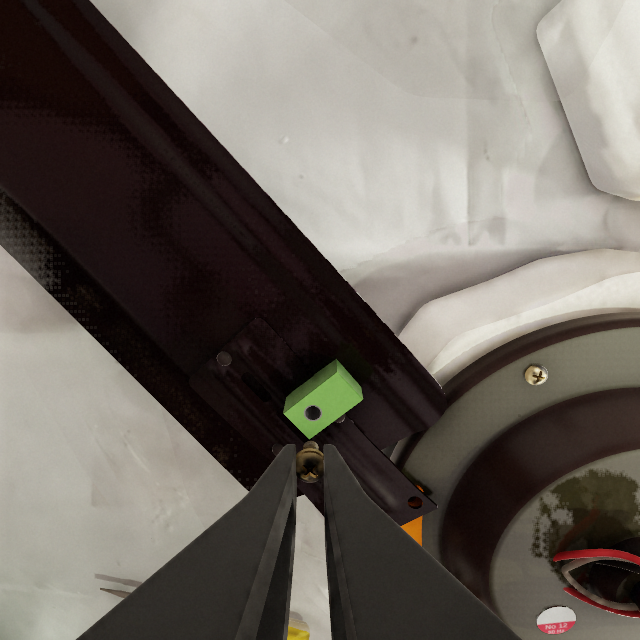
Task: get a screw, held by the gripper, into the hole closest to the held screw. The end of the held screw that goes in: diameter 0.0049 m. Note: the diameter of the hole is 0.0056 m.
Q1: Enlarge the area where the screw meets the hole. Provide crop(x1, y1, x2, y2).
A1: crop(280, 370, 400, 490)
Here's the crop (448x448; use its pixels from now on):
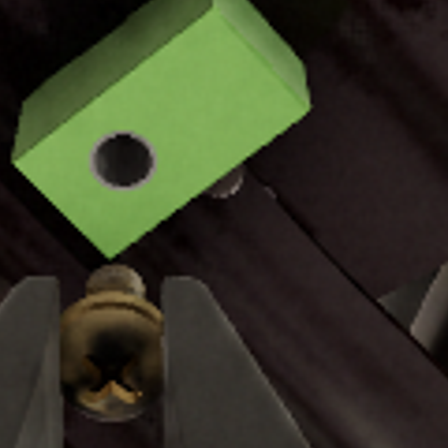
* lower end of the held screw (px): (115,287)
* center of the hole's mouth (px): (123,161)
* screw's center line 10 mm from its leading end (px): (112,356)
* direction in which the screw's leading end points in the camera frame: [0.00, -0.23, 0.97]
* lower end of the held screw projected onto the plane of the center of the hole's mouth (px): (122,176)

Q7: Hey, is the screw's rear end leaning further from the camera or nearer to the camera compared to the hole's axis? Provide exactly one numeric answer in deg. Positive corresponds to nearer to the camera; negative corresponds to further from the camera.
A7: 4

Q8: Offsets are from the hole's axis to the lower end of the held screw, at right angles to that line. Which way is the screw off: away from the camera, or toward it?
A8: away
